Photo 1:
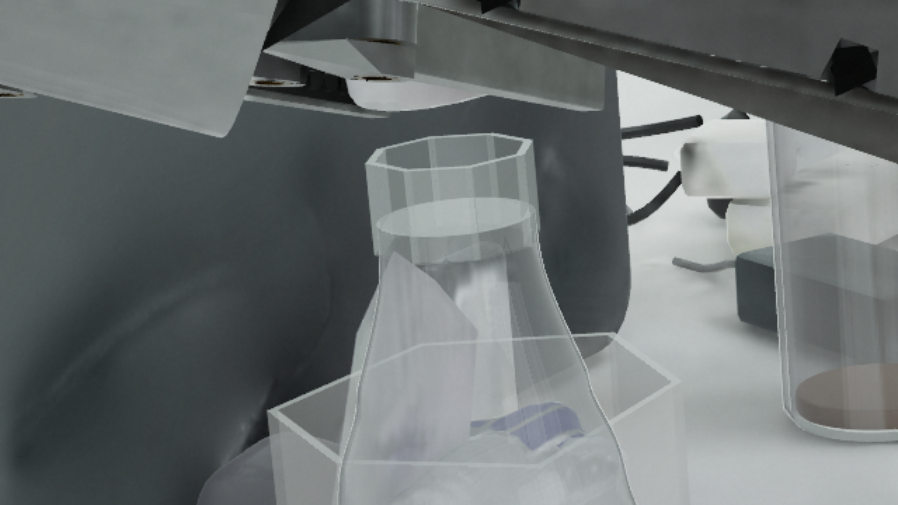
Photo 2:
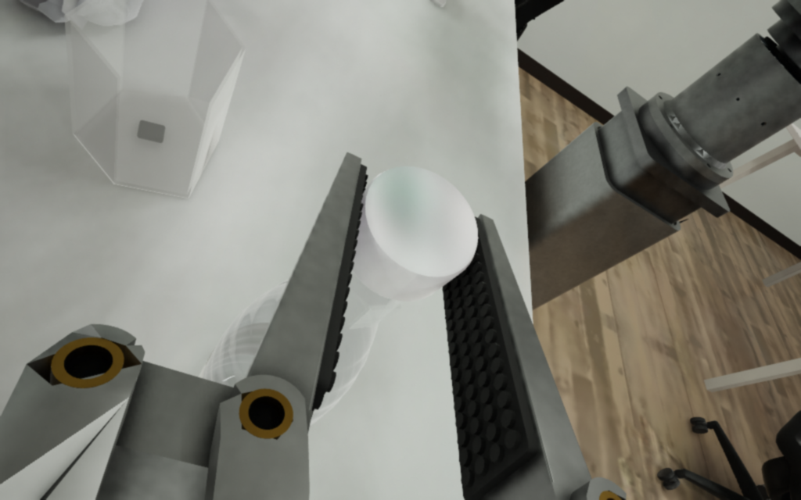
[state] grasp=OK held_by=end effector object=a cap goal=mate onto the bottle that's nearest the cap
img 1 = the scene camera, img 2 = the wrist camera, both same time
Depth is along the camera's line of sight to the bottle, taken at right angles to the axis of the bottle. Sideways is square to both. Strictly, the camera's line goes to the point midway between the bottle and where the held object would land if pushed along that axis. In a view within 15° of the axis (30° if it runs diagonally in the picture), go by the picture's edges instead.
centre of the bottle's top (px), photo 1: (448, 151)
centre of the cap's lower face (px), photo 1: (452, 83)
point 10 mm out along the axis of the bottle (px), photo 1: (443, 90)
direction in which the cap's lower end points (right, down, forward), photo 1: [0.21, 0.94, 0.28]
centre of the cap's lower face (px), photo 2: (395, 249)
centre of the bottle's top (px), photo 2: (375, 269)
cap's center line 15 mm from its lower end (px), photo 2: (418, 224)
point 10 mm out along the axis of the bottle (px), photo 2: (391, 254)
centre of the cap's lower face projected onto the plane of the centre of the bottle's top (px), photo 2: (378, 266)
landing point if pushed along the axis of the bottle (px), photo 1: (457, 149)
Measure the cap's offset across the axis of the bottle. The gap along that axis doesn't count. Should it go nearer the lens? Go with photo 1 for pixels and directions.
Yes
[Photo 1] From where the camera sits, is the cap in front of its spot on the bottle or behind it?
behind
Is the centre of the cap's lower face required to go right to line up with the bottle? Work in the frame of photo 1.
no
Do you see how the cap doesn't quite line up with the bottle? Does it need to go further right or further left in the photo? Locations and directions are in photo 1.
It needs to go further left.
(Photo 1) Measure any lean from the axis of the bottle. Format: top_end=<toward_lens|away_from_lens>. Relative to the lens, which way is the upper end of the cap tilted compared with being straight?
top_end=toward_lens
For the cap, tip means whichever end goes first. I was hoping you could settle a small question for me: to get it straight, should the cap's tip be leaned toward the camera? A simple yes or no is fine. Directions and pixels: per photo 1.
Yes
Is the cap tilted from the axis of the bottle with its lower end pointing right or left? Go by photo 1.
right
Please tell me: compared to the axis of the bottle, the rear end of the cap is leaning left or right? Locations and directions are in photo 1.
left
